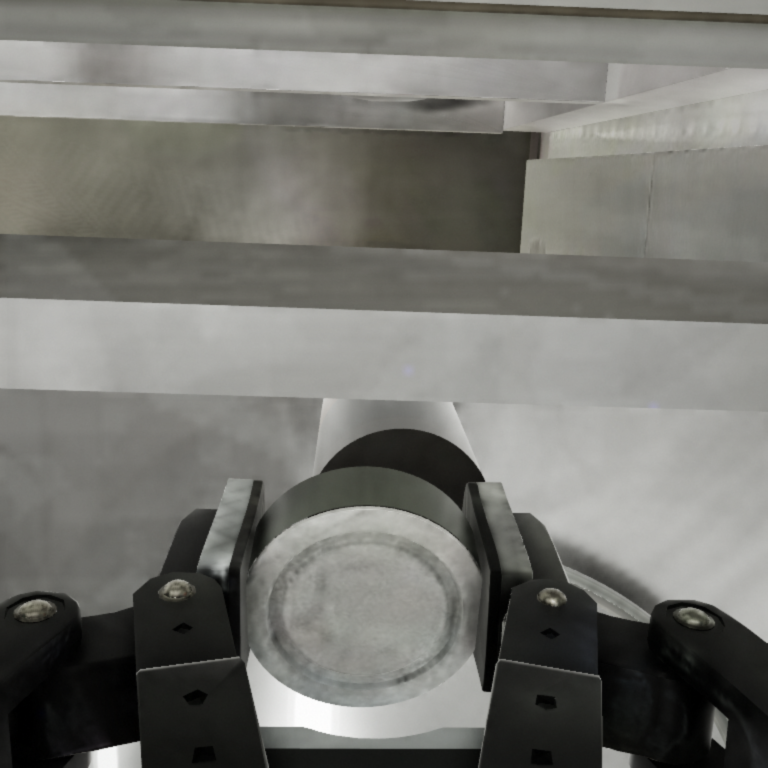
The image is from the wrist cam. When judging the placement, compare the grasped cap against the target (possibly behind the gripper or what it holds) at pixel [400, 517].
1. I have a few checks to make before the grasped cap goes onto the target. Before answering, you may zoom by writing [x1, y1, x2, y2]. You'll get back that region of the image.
[130, 328, 570, 768]
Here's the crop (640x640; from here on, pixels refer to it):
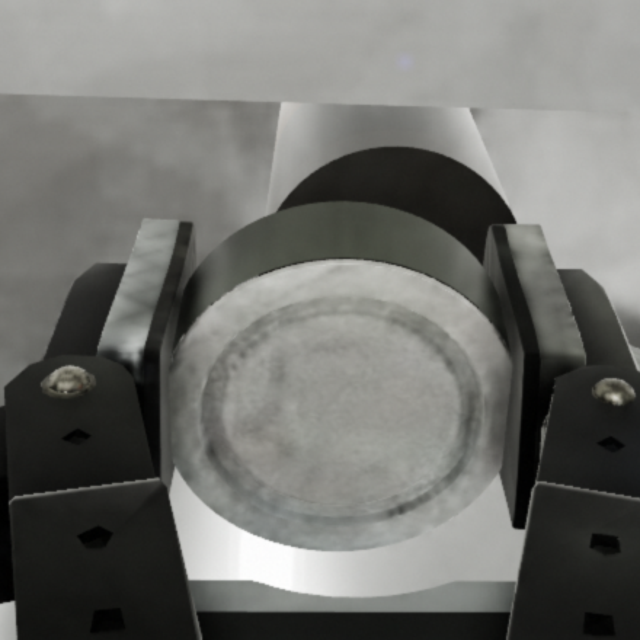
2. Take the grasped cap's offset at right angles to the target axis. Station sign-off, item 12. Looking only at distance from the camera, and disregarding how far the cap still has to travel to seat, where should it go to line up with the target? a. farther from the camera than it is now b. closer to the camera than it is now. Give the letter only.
a
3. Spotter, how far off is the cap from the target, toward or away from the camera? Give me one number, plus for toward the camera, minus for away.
+6 mm
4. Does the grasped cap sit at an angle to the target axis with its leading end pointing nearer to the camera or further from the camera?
Nearer
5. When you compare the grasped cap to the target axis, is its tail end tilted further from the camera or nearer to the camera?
Further
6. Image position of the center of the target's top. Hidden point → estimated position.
[393, 275]
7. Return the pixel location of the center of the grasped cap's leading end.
[339, 346]
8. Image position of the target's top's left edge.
[257, 287]
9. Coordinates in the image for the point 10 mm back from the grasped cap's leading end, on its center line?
[340, 399]
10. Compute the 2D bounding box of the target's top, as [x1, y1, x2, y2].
[257, 146, 527, 400]
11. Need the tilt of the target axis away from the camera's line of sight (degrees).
21.5 degrees
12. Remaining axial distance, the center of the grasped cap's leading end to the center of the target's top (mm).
38 mm
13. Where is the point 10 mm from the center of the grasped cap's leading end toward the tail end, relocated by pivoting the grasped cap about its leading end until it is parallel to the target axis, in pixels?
[340, 383]
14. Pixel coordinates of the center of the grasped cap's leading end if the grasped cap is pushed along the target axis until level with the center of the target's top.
[336, 239]
